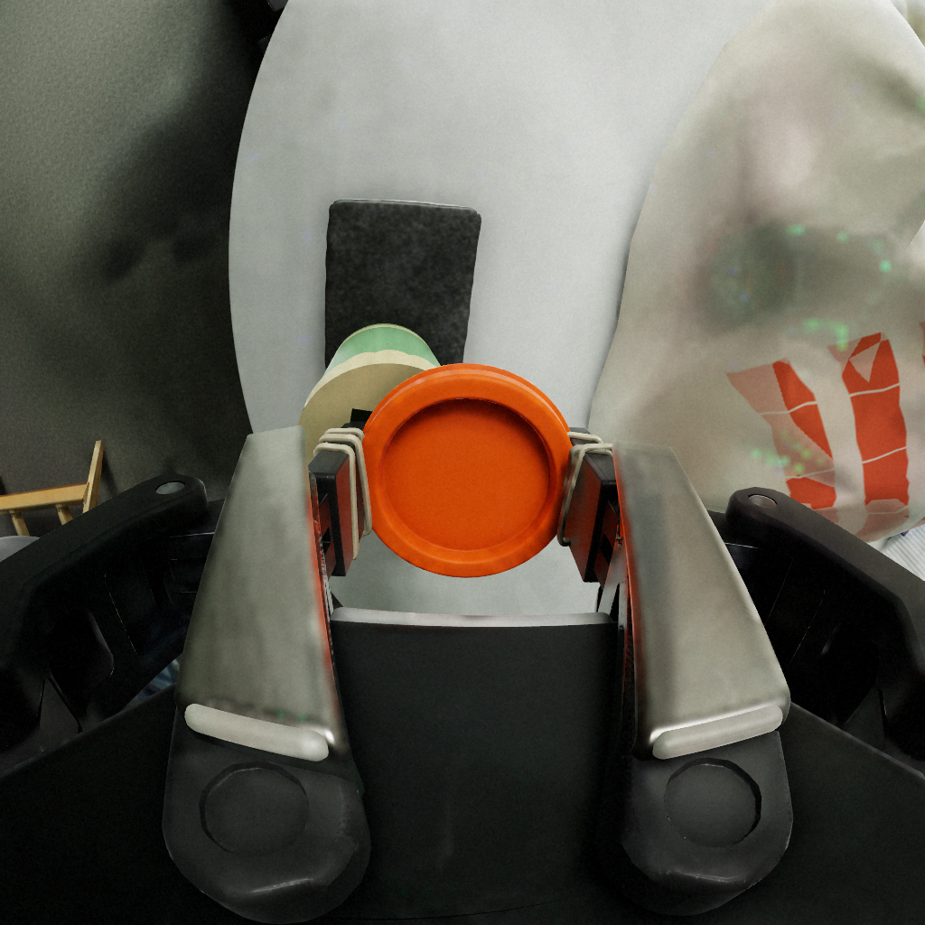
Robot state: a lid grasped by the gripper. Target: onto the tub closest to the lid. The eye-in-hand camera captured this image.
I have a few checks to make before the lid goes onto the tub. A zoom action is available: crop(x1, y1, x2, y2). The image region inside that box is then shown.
crop(240, 140, 800, 700)
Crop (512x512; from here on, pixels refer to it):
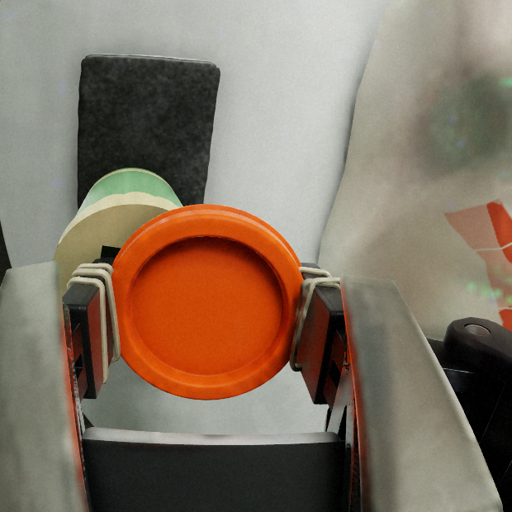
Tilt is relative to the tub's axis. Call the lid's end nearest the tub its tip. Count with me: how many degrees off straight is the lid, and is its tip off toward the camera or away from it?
14 degrees, away from the camera.
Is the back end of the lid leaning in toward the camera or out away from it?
toward
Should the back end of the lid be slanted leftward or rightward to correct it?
It should be slanted rightward.
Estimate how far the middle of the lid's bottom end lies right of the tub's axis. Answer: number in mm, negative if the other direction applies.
18.2
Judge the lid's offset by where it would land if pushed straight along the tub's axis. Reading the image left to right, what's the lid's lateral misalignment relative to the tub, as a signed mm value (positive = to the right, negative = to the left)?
+18.2 mm
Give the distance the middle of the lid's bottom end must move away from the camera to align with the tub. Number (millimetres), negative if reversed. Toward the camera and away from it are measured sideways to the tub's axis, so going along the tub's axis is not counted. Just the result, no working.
-2.3
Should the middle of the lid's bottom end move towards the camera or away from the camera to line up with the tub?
Towards
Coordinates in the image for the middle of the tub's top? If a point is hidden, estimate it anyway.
(133, 283)
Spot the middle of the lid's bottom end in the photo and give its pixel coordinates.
(206, 305)
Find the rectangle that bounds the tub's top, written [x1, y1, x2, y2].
[50, 204, 216, 347]
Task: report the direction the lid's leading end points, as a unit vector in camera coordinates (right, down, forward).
[0.01, -0.36, 0.93]
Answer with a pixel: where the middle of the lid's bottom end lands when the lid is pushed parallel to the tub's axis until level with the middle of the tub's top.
(199, 280)
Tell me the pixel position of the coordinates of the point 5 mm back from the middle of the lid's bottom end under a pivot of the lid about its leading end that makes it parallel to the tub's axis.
(210, 317)
